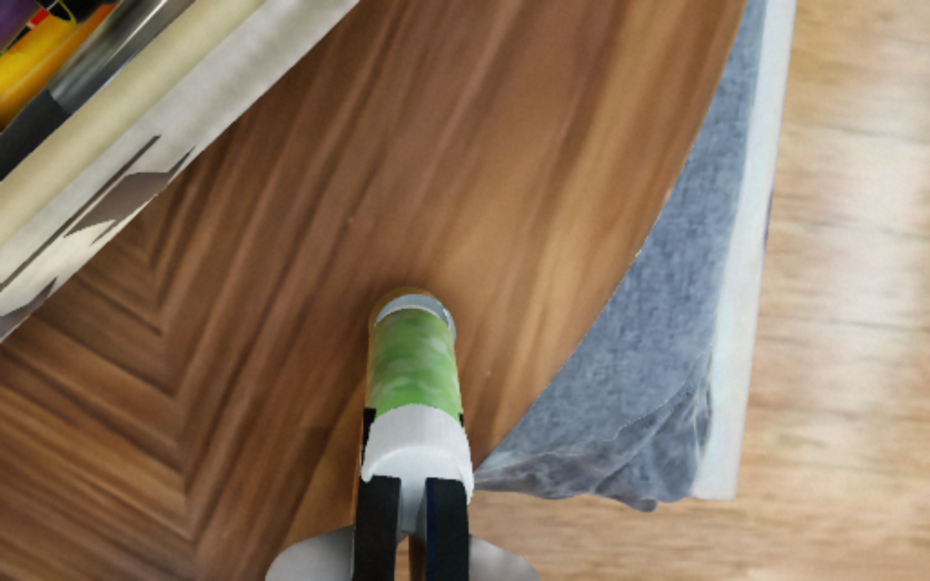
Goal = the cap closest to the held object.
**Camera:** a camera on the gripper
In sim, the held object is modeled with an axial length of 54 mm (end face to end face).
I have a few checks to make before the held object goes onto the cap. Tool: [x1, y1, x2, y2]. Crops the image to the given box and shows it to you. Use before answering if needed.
[200, 221, 560, 581]
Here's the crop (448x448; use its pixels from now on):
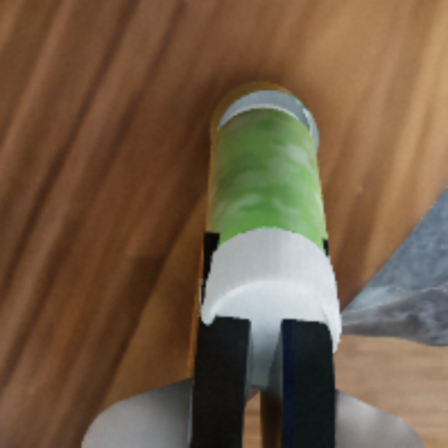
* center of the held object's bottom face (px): [262, 142]
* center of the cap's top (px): [263, 136]
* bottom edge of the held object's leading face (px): [263, 183]
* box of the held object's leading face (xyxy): [217, 101, 308, 182]
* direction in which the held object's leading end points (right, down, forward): [-0.06, -0.42, 0.90]
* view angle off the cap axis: 13°
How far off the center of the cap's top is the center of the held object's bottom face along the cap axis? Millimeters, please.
Unclear when looking along the axis: roughly 0 to 17 mm. A side view would settle it.
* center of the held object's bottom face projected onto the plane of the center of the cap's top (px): [260, 139]
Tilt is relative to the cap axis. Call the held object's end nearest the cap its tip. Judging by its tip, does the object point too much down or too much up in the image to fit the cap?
up
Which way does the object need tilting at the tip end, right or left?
Left
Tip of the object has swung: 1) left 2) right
2
